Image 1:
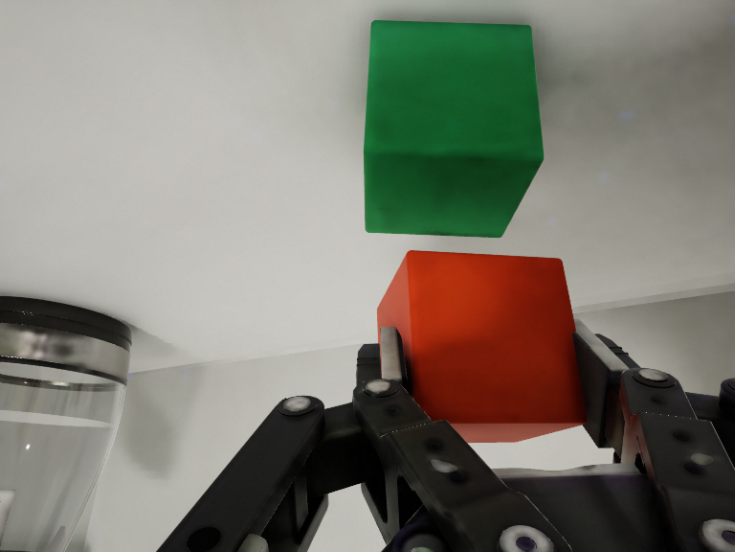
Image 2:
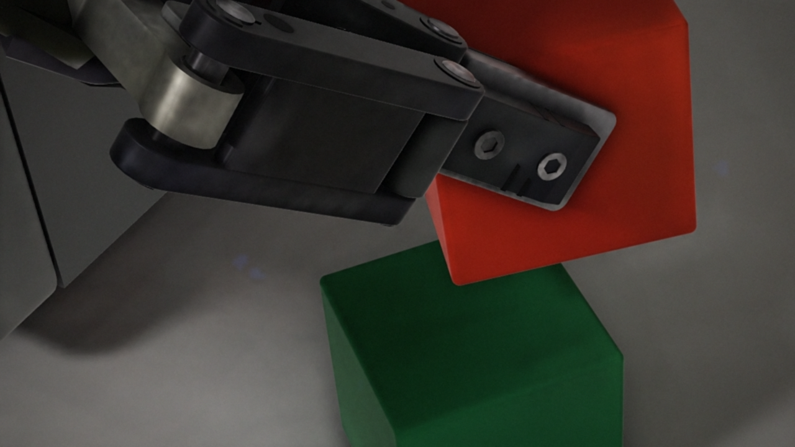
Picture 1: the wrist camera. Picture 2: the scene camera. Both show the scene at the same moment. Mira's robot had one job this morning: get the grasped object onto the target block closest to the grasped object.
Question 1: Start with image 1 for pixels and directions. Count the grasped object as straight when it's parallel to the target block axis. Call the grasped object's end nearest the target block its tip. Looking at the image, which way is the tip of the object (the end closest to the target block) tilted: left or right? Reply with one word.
left
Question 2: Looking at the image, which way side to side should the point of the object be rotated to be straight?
Right
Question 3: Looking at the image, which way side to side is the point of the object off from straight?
Left
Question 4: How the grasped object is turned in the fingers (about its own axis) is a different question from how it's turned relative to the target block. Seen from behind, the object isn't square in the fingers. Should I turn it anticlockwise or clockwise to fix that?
anticlockwise
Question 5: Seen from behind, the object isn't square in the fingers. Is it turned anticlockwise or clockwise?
clockwise
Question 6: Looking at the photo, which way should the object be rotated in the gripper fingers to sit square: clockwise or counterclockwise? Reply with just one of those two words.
counterclockwise
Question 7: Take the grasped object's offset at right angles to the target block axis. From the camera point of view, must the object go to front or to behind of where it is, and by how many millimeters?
To front, 23.9 mm
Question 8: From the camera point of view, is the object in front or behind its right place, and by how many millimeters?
Behind, 23.9 mm
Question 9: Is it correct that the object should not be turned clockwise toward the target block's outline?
Yes
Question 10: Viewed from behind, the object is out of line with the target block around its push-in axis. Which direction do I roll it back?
Counterclockwise
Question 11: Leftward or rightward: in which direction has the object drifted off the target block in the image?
Rightward
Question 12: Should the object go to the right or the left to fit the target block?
It should go to the left.
